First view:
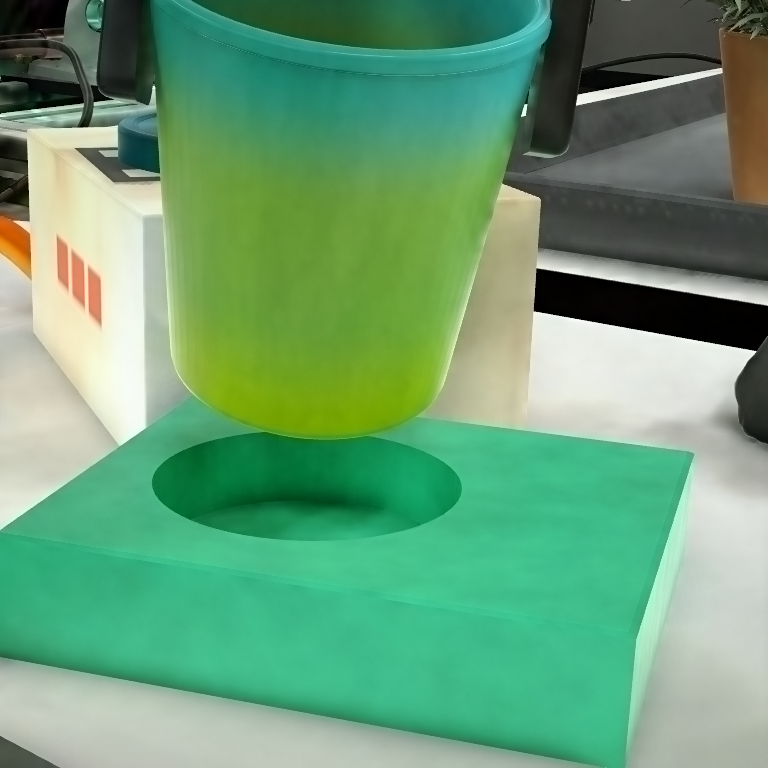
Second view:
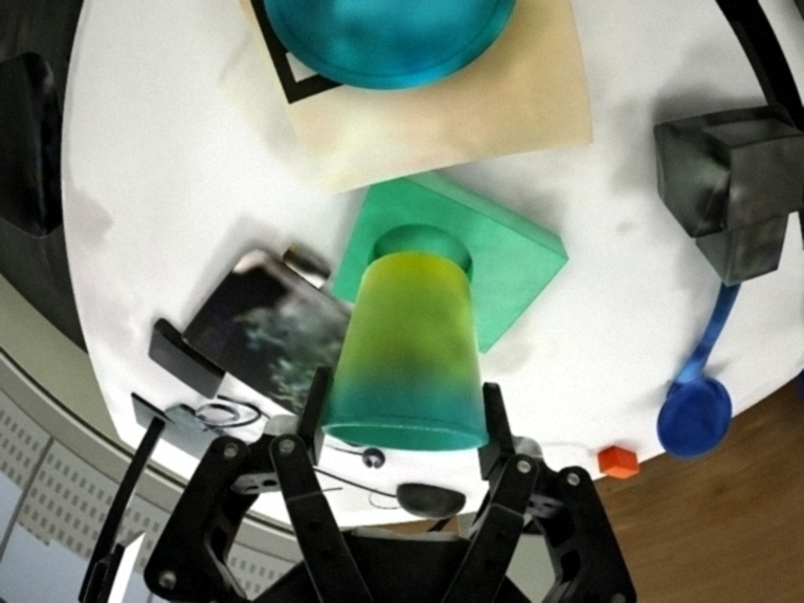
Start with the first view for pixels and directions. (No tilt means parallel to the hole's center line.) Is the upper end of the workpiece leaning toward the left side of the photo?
No
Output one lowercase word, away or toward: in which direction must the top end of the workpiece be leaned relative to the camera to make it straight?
away
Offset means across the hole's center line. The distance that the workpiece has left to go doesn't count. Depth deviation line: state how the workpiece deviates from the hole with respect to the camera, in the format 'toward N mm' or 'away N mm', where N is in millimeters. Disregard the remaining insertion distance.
away 7 mm
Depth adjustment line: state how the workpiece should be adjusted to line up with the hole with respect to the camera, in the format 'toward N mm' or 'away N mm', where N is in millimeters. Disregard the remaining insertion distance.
toward 7 mm
